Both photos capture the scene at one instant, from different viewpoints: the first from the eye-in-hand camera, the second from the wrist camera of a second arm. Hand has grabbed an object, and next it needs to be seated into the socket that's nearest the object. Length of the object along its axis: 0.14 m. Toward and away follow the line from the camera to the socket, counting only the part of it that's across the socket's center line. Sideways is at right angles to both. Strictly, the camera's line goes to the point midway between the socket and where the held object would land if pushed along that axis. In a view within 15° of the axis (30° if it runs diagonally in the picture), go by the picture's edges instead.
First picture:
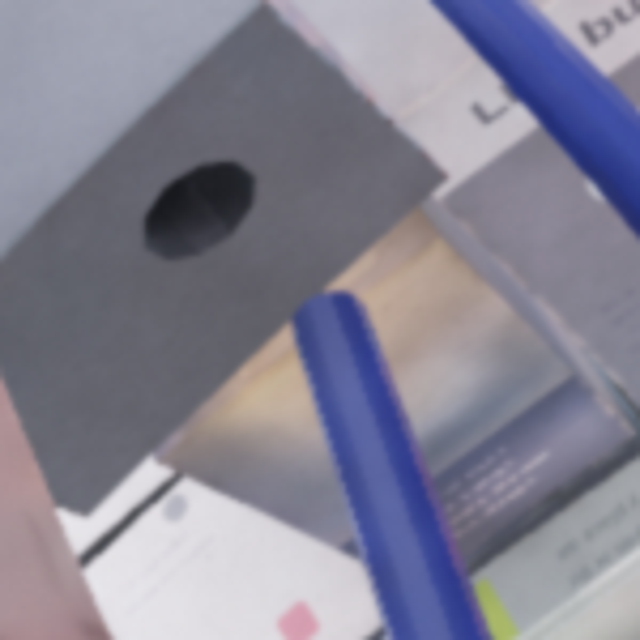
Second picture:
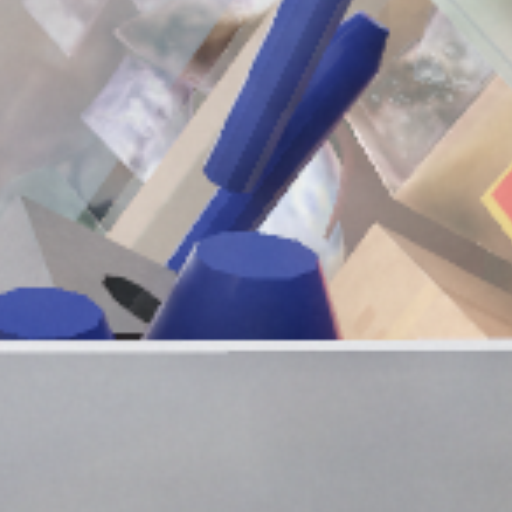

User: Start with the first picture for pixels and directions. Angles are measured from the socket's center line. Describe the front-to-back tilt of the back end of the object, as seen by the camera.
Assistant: Leaning toward the camera
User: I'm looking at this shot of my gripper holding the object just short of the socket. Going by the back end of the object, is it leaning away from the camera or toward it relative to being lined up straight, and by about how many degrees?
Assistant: Toward the camera, 13°
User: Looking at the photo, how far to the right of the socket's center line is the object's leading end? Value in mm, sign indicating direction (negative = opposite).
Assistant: 3.9
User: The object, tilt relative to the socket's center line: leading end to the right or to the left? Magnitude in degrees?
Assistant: 13° right
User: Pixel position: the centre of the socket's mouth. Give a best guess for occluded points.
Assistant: x=199, y=211
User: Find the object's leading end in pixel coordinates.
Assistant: x=328, y=319
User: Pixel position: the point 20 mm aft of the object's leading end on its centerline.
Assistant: x=375, y=456
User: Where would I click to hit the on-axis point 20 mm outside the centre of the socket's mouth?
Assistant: x=287, y=328
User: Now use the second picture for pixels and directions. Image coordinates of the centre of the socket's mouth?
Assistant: x=141, y=303
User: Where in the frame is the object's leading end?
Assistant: x=228, y=177
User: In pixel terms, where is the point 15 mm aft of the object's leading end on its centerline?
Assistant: x=271, y=89
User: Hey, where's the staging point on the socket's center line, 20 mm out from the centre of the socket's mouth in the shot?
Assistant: x=220, y=193
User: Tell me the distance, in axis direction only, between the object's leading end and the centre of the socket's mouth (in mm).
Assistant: 21.7
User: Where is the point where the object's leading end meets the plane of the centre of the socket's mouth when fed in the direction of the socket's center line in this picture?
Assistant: x=143, y=295
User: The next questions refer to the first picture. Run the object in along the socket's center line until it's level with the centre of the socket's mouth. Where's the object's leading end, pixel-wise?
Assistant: x=230, y=193
